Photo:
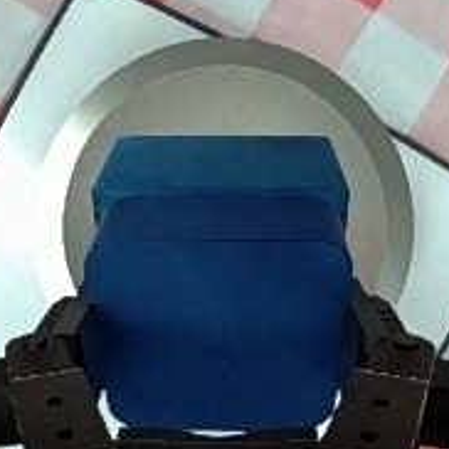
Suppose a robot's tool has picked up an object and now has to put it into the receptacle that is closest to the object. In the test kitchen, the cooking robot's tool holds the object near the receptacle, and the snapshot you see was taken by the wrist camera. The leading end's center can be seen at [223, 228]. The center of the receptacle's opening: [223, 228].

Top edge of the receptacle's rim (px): [223, 64]
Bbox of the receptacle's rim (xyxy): [62, 65, 385, 389]
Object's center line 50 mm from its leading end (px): [220, 326]
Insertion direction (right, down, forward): [-0.02, -0.05, 1.00]
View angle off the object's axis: 29 degrees
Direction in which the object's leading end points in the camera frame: [-0.01, -0.51, 0.86]
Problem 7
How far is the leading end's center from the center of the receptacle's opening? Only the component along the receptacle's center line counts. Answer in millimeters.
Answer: Can't tell exactly from nearly end-on: probably 0 to 21 mm. A side view would settle it.
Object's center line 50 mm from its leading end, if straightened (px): [221, 233]
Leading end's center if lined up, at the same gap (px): [223, 230]
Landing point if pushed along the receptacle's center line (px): [224, 226]
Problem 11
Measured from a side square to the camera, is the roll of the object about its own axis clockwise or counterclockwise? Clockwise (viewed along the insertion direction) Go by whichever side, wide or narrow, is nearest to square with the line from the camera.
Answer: Counterclockwise
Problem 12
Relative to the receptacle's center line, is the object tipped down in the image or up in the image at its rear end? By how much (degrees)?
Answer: Down, 28 degrees
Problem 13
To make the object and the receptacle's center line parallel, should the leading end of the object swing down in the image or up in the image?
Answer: Down
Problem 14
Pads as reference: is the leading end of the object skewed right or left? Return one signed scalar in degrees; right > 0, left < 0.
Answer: 1
